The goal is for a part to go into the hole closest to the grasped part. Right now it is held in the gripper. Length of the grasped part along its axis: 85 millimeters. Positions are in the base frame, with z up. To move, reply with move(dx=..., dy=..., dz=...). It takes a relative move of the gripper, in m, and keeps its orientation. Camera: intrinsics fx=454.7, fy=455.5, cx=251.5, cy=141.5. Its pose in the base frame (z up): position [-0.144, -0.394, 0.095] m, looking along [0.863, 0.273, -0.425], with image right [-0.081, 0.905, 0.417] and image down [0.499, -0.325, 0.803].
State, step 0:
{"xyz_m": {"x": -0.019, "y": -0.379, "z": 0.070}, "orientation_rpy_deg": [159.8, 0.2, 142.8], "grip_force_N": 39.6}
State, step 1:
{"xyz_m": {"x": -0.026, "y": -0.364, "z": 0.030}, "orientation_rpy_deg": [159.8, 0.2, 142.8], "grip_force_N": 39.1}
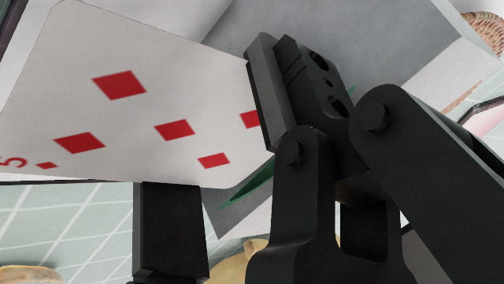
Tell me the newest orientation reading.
[159.8, 0.2, 142.8]
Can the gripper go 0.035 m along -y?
move(dx=0.000, dy=-0.035, dz=0.000)
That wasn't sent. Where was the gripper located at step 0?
{"x": -0.019, "y": -0.379, "z": 0.070}
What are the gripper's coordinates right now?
{"x": -0.026, "y": -0.364, "z": 0.030}
